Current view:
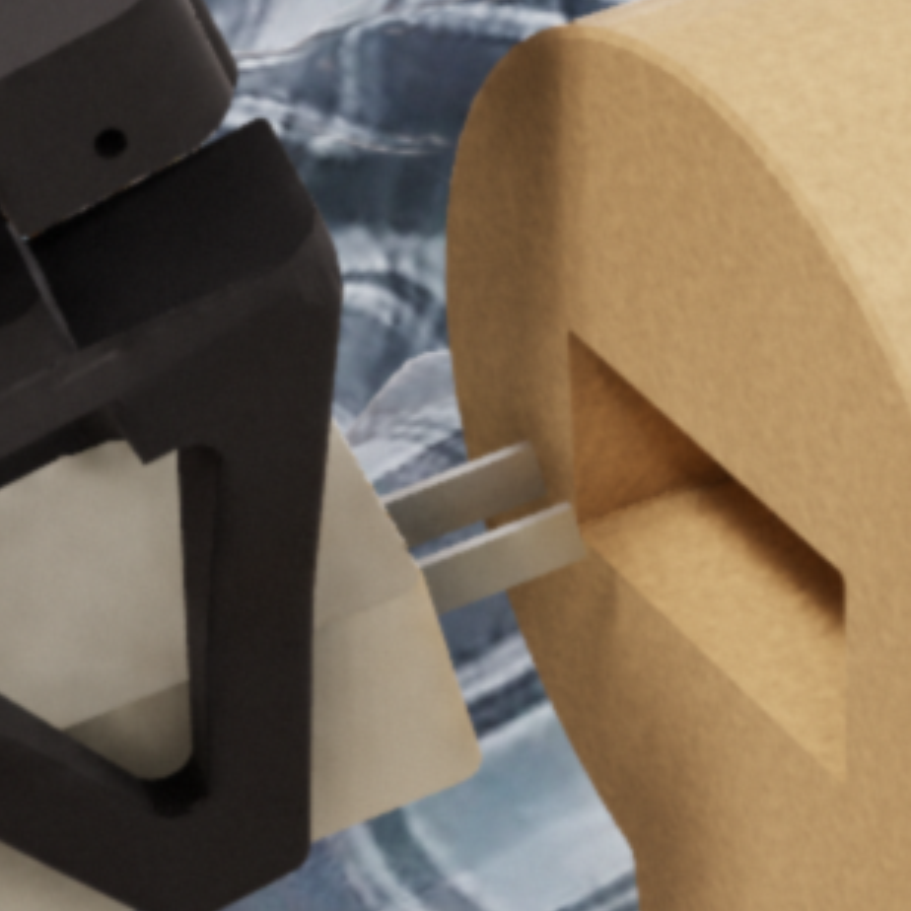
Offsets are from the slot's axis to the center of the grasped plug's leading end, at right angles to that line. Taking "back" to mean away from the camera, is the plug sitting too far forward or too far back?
too far back
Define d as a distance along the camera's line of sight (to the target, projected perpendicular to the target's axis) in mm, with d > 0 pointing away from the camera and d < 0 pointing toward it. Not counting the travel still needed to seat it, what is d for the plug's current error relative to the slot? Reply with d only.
21
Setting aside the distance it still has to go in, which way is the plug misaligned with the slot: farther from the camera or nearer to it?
Farther
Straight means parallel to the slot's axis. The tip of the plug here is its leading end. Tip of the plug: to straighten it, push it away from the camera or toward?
Away
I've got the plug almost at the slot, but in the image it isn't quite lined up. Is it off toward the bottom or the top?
top
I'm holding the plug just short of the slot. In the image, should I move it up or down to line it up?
down
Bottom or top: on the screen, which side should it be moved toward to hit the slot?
bottom
